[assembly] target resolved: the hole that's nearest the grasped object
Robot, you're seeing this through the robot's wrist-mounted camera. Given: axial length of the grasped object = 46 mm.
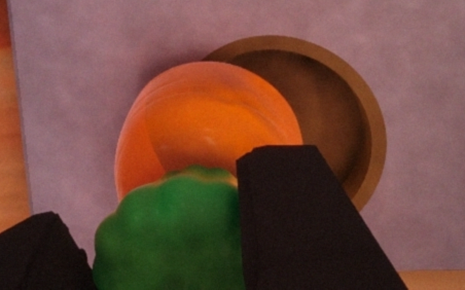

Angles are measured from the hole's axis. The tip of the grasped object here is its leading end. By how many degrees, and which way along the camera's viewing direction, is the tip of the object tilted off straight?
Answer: 9° toward the camera
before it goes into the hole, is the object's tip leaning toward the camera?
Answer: yes
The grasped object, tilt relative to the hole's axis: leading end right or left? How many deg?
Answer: 1° right
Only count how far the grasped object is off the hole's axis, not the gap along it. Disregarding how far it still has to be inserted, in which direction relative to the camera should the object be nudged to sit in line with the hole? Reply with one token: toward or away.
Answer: away
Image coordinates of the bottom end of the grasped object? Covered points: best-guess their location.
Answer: (211, 143)
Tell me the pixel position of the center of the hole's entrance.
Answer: (272, 144)
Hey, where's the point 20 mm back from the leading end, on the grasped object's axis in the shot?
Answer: (202, 195)
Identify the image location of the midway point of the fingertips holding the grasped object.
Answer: (185, 234)
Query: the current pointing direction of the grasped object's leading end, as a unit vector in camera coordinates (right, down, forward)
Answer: [0.12, -0.31, 0.94]
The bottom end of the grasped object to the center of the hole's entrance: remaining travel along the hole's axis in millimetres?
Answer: 6 mm
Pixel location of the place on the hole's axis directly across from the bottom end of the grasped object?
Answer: (273, 153)
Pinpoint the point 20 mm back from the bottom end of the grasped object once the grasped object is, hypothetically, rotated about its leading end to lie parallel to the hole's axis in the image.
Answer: (204, 178)
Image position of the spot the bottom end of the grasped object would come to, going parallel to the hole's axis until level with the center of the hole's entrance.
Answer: (212, 135)
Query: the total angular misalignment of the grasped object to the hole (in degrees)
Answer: 9
